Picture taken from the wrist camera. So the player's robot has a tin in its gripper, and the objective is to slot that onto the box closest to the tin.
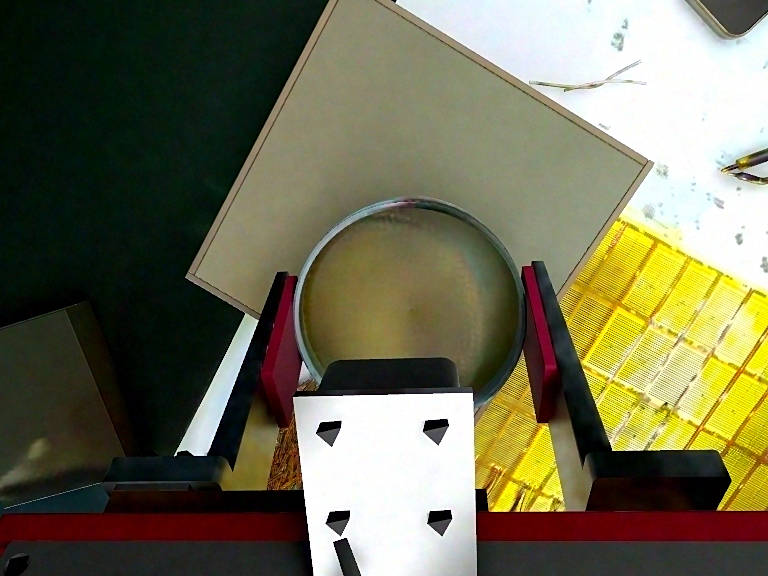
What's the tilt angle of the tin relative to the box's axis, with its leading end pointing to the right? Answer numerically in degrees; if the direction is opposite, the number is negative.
0

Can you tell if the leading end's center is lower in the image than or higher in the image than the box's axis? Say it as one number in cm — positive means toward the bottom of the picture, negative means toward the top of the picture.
2.31

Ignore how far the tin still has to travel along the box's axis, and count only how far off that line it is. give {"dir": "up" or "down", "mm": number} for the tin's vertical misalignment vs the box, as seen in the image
{"dir": "down", "mm": 23.1}

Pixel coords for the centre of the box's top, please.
(408, 223)

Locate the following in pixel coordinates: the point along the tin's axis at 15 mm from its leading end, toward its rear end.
(409, 309)

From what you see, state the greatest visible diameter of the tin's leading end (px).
203

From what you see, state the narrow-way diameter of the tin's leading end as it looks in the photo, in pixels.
196

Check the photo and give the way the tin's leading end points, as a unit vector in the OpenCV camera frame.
[0.08, -0.21, 0.97]

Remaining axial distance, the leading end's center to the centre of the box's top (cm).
Unclear from nearly end-on: probably 2.50 to 4.90 cm. A look from the side would help.

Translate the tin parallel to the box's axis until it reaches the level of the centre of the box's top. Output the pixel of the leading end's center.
(414, 281)

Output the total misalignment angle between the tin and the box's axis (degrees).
1
